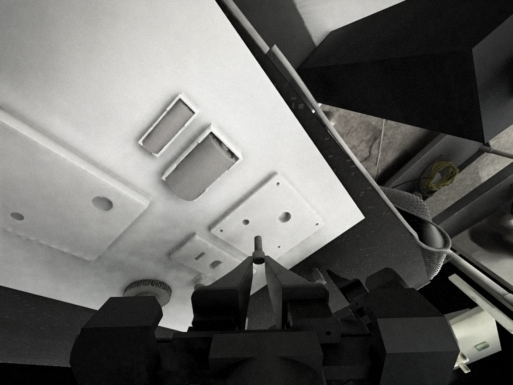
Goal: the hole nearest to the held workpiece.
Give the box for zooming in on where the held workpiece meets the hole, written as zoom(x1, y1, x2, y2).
zoom(210, 180, 310, 280)
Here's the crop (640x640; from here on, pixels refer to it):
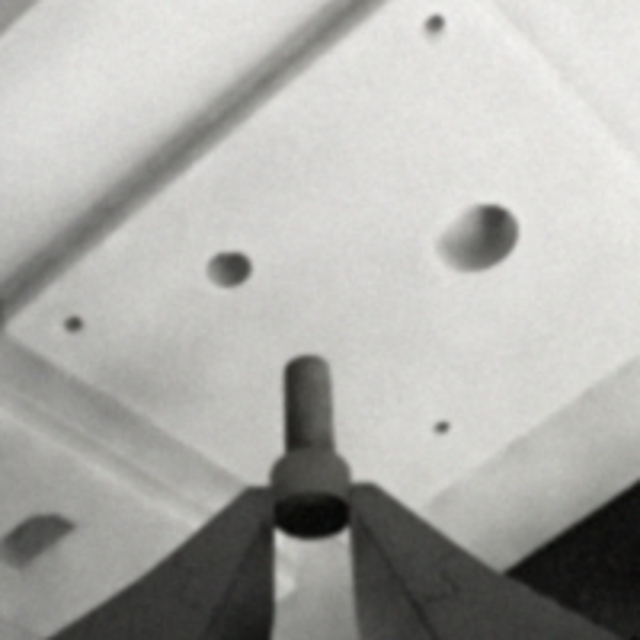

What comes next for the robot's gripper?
Swing the held workpiece's rear end 9° right and 3° toward the camera, pivoting on its leading end. Move the held workpiece 10 mm left and 1 mm away from the camera. Then slide it straight in.

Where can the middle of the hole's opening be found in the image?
(228, 270)

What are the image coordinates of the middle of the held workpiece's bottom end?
(307, 370)

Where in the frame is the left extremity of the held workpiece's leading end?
(283, 373)

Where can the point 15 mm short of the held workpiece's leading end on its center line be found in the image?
(309, 443)

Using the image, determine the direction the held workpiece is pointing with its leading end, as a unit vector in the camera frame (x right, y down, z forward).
[-0.02, -0.58, 0.81]

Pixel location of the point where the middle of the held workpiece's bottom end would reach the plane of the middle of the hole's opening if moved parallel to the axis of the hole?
(277, 254)
